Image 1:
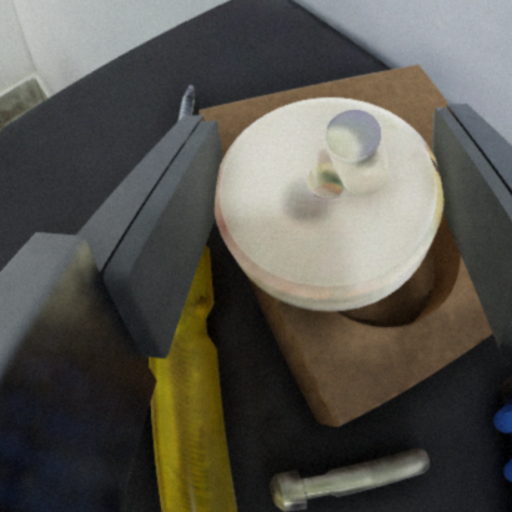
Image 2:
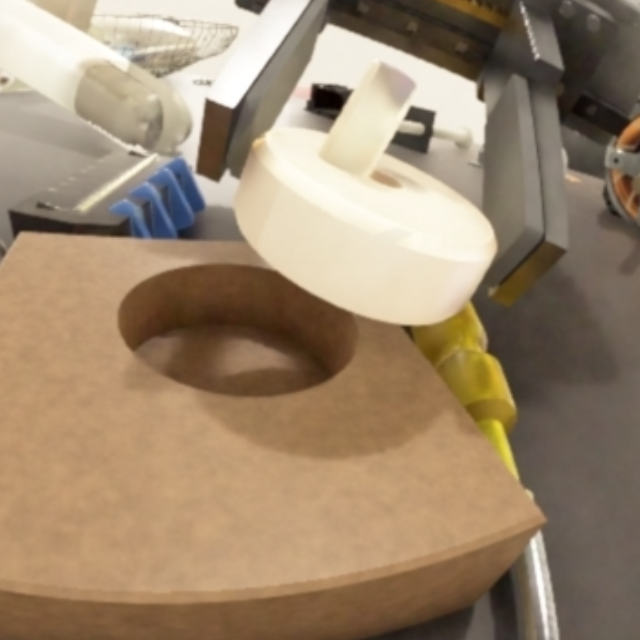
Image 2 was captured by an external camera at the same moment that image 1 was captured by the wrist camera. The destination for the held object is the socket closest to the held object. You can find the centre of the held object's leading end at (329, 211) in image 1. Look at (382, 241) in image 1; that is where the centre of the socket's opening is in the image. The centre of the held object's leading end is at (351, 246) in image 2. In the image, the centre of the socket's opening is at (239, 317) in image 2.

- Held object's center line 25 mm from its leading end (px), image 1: (324, 134)
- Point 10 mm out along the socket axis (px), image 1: (396, 224)
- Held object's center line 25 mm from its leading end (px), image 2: (415, 100)
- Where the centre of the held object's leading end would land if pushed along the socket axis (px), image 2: (333, 332)
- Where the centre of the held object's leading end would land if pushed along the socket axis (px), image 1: (314, 242)
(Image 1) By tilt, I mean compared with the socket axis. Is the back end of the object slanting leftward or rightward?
It slants leftward.
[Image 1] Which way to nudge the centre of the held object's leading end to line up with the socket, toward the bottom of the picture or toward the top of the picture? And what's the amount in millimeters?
Up, 2 mm
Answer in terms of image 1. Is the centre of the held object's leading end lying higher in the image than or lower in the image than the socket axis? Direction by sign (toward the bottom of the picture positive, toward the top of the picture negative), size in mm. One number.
2
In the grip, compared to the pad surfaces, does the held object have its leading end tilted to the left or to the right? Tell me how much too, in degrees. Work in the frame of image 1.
Left, 0.2 degrees
